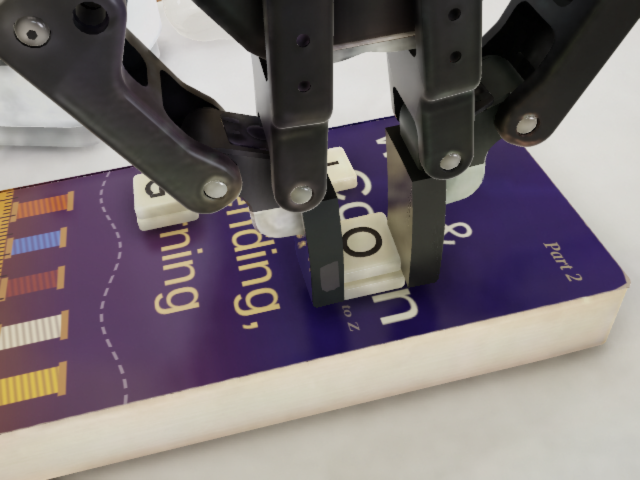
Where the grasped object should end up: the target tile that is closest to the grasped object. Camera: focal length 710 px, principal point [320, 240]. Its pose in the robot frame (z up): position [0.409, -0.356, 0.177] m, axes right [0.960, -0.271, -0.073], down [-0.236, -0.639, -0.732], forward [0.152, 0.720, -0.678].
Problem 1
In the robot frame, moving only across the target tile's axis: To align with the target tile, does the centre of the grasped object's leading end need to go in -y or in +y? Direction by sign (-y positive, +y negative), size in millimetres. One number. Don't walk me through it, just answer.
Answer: 2.0
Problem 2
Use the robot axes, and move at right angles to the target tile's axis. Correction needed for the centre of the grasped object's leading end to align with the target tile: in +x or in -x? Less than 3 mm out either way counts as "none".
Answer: none
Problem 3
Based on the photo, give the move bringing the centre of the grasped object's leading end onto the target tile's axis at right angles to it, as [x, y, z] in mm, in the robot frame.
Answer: [0.1, -2.0, 0.0]
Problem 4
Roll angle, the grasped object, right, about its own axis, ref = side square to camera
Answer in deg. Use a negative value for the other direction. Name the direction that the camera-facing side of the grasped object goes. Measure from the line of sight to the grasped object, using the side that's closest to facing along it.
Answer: 16
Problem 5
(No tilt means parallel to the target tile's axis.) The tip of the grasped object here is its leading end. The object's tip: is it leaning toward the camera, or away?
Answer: away
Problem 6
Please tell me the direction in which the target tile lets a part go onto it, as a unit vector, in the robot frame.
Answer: [0.00, 0.00, -1.00]
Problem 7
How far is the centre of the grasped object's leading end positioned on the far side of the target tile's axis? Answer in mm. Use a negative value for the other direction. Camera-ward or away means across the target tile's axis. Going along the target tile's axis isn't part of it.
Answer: 1.9
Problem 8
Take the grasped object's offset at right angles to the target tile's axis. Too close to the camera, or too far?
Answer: Too far.
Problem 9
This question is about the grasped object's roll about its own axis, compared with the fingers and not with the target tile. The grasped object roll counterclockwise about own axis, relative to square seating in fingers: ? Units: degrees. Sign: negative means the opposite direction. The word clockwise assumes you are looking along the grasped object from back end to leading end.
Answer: 1
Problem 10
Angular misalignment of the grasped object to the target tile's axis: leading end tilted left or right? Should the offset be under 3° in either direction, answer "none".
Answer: none
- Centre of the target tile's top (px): [363, 260]
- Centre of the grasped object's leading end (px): [361, 251]
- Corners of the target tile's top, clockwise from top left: [323, 245], [386, 231], [406, 276], [339, 291]
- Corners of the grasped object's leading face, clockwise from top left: [320, 232], [383, 218], [403, 270], [337, 285]
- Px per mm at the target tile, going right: 3.5
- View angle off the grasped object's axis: 37°
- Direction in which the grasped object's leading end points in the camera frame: [0.05, 0.61, 0.79]
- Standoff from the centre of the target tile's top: 1.9 mm
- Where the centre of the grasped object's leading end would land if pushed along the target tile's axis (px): [361, 255]
